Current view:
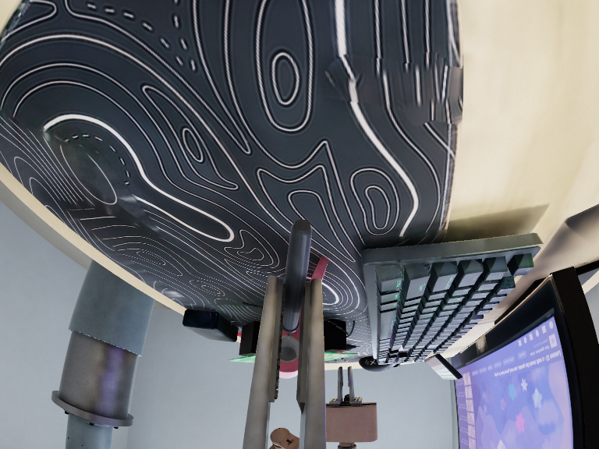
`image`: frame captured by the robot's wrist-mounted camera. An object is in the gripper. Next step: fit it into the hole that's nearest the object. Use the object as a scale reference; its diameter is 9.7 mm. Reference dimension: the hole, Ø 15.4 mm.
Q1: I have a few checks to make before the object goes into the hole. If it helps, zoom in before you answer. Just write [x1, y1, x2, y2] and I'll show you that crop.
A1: [260, 290, 360, 390]
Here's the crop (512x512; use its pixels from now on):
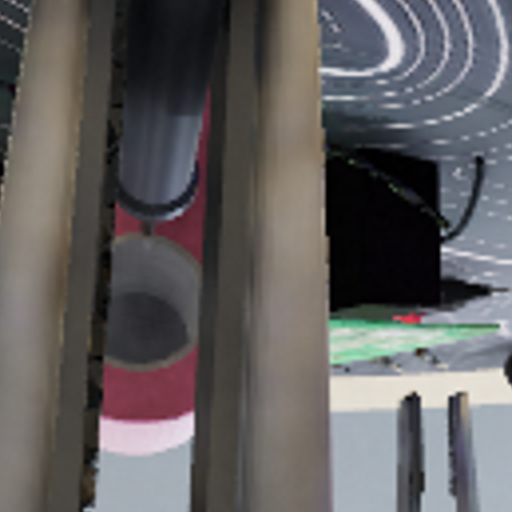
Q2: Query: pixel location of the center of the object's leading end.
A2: (147, 234)
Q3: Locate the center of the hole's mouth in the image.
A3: (139, 301)
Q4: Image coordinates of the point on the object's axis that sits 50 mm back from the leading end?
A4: (169, 48)
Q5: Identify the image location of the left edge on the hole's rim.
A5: (74, 299)
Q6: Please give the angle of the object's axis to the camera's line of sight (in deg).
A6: 20°
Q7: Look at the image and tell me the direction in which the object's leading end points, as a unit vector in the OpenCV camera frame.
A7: [-0.07, 0.68, 0.73]
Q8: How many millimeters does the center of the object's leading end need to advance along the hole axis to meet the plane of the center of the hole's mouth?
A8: Hard to tell when looking along the axis: roughly 0 to 12 mm. A side view would settle it.
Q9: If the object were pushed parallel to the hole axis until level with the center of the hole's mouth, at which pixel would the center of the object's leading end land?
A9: (146, 237)
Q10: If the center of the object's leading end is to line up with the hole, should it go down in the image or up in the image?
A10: Down
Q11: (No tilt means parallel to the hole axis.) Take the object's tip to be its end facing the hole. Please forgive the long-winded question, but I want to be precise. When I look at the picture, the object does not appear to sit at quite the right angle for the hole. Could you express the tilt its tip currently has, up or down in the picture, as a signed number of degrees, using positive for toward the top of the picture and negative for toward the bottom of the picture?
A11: -7°
